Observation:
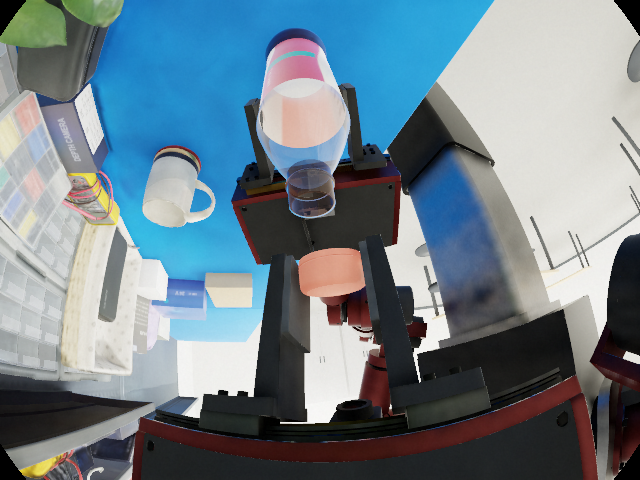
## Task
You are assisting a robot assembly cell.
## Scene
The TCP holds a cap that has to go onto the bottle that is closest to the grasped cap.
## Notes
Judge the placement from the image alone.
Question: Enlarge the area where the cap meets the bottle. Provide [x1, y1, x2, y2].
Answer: [230, 160, 390, 320]
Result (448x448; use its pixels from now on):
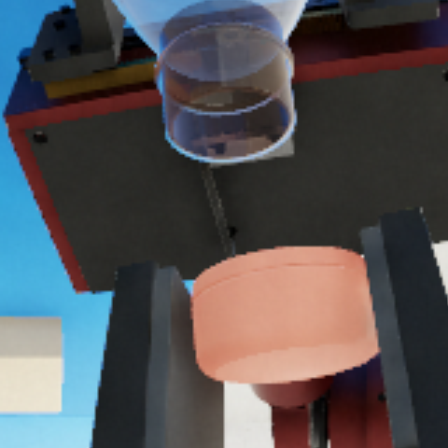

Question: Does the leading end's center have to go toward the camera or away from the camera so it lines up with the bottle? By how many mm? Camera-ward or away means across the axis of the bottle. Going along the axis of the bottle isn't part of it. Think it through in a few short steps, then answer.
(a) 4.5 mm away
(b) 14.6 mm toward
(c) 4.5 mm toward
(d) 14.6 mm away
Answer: Leading end at x=280, y=278, bottle at x=230, y=127
Gap along the axis ≈ 34.5 mm
Pushed straight on, it lands at x=256, y=109
Its miss has a component of 13.6 px toward the camera
Scale that way ≈ 3.04 px/mm
Offset = 13.6 / 3.04 = 4.5 mm
Answer: a

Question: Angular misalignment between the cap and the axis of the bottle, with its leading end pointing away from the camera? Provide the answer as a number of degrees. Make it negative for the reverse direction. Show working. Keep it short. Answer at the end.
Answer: Leading end at x=280, y=278
10 mm back along its center line: x=288, y=336
If it were straight, that would be at x=289, y=335
The difference has a component of 1.2 px away from the camera
At about 1.95 px/mm, that's 1.2 / 1.95 = 0.6 mm
Its back end leans asin(0.6 / 10) = 3° that way, so its leading end points toward the camera
Answer: -3

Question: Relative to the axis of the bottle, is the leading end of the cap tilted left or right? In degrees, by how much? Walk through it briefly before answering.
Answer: Leading end at x=280, y=278
10 mm back along its center line: x=288, y=336
If it were straight, that would be at x=289, y=335
The difference has a component of 0.6 px left
At about 6.24 px/mm, that's 0.6 / 6.24 = 0.1 mm
Its back end leans asin(0.1 / 10) = 1° that way, so its leading end points right
Answer: Right, 1 deg
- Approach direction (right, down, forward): [-0.11, -0.88, 0.46]
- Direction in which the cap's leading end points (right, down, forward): [-0.11, -0.91, 0.40]
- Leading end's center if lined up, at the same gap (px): x=251, y=292
